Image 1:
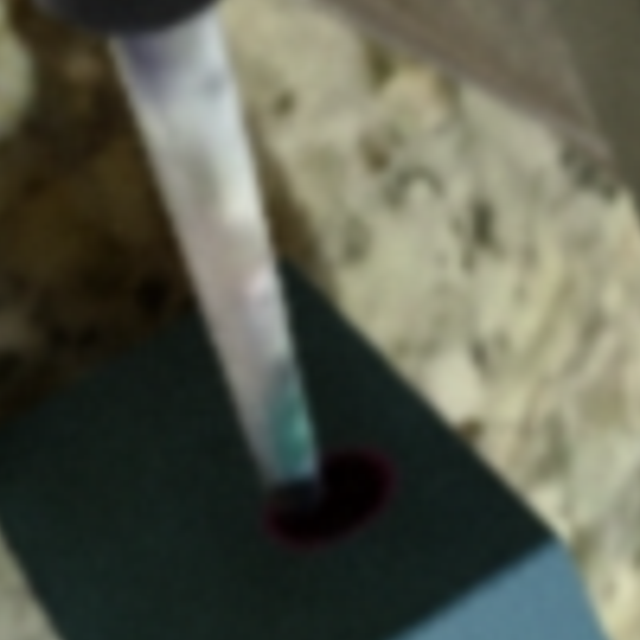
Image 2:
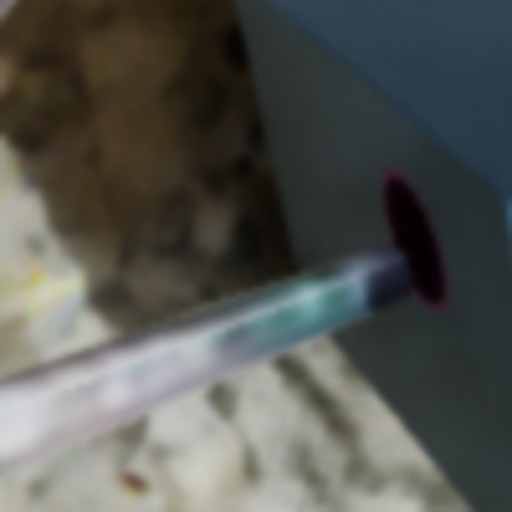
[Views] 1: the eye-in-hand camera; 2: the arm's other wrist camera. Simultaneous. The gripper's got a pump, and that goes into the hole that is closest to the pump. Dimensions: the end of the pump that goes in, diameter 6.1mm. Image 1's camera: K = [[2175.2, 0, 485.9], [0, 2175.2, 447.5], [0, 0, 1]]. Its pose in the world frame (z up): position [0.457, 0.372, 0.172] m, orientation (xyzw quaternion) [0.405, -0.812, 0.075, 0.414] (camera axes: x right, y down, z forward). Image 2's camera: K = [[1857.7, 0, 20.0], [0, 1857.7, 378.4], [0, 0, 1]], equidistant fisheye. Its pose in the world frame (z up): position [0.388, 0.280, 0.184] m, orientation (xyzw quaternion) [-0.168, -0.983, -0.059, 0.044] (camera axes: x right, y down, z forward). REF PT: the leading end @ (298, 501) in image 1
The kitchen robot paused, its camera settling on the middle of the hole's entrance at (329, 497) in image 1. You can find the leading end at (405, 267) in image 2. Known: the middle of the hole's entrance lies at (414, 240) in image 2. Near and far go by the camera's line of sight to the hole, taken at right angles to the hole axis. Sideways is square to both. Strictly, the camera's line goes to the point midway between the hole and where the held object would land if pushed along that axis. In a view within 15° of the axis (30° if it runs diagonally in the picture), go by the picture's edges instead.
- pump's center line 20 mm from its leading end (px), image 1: (249, 339)
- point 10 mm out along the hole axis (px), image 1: (283, 411)
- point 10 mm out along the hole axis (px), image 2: (297, 282)
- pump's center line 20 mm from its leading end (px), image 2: (191, 352)
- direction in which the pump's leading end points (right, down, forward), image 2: [0.88, -0.34, 0.32]
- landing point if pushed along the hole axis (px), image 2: (415, 263)
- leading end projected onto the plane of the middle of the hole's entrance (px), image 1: (302, 508)
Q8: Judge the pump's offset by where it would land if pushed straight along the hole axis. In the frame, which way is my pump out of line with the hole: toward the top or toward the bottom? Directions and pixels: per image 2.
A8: bottom
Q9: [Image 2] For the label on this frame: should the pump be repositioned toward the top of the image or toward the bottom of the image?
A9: Top
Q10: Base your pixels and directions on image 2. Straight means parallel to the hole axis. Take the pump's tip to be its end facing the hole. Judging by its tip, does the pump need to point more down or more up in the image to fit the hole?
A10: down
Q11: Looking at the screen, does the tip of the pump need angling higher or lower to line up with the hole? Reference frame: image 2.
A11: Lower
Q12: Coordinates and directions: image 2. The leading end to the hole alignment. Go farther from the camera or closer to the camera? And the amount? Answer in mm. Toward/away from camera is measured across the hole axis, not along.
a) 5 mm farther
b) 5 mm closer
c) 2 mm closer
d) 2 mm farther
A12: c
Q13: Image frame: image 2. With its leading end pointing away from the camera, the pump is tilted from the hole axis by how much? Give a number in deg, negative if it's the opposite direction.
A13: 15
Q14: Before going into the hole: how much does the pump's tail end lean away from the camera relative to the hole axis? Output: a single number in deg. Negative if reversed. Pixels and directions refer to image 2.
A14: -15
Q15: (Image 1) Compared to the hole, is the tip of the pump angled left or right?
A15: Left.
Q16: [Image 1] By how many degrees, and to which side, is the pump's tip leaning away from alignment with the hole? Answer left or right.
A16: 8 degrees, left
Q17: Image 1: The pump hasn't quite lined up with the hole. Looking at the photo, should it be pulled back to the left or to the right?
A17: It should be pulled back to the right.
